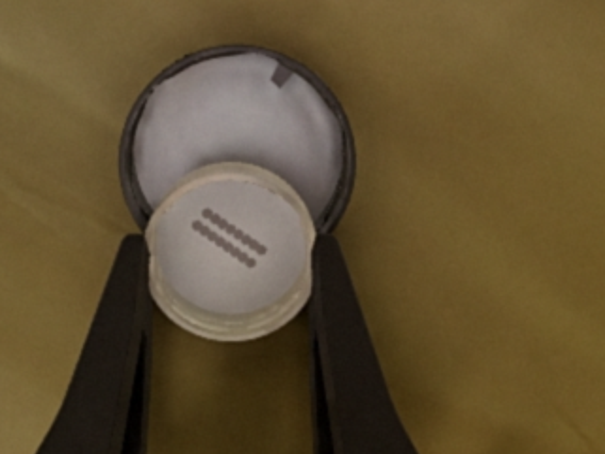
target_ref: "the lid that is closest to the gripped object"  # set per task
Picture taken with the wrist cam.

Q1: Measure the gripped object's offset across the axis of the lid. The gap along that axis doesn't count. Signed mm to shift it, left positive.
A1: -0.8 mm
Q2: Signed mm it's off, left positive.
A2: 0.8 mm
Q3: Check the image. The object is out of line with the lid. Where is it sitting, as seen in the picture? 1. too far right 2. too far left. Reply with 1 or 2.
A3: 2
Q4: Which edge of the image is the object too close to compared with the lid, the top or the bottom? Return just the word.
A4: bottom
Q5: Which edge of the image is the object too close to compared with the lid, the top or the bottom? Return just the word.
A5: bottom
